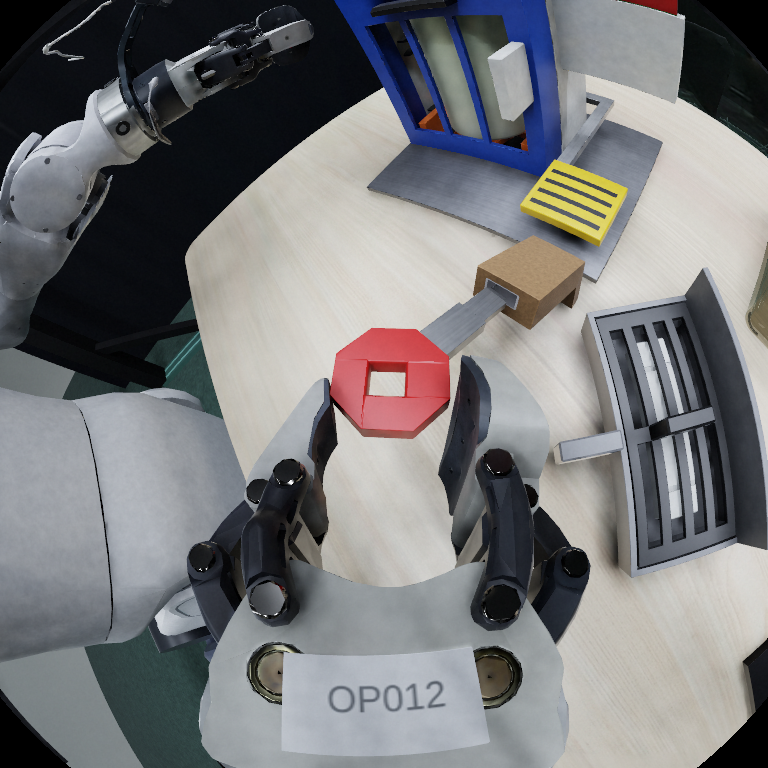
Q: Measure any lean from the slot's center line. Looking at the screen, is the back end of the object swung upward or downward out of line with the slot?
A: downward
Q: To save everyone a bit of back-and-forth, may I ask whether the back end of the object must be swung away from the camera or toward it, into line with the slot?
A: Toward
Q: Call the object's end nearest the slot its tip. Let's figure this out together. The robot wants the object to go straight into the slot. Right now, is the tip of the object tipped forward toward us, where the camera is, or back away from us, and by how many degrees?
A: Forward toward us, 7 degrees.
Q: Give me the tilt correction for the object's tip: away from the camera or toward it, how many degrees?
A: Away from the camera, 7°
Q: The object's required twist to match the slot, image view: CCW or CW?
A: CCW
